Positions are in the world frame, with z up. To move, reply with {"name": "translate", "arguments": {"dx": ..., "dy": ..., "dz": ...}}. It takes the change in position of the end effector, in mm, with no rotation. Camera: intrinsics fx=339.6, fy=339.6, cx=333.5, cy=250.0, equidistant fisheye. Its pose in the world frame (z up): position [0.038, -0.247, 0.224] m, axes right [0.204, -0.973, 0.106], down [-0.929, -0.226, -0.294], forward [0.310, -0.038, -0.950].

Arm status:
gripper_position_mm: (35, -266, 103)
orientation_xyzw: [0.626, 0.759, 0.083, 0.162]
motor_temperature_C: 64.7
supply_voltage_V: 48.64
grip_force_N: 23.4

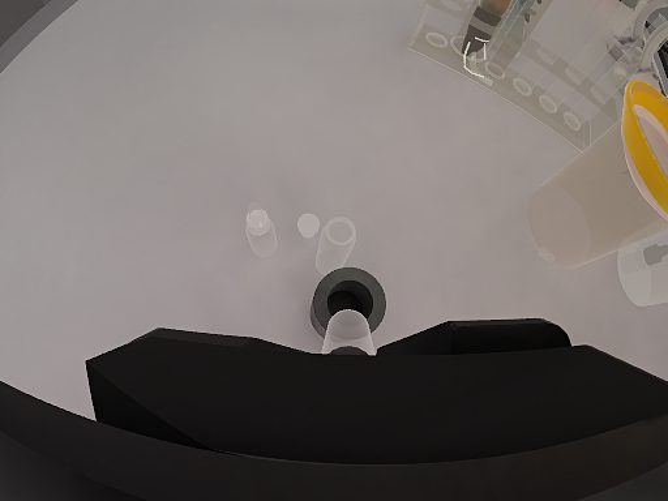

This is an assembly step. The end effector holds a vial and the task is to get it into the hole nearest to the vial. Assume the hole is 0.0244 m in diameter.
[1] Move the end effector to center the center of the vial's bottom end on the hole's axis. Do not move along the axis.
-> {"name": "translate", "arguments": {"dx": 14, "dy": 1, "dz": 0}}
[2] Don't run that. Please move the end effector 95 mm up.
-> {"name": "translate", "arguments": {"dx": 0, "dy": 0, "dz": 95}}
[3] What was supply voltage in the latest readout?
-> 48.64 V
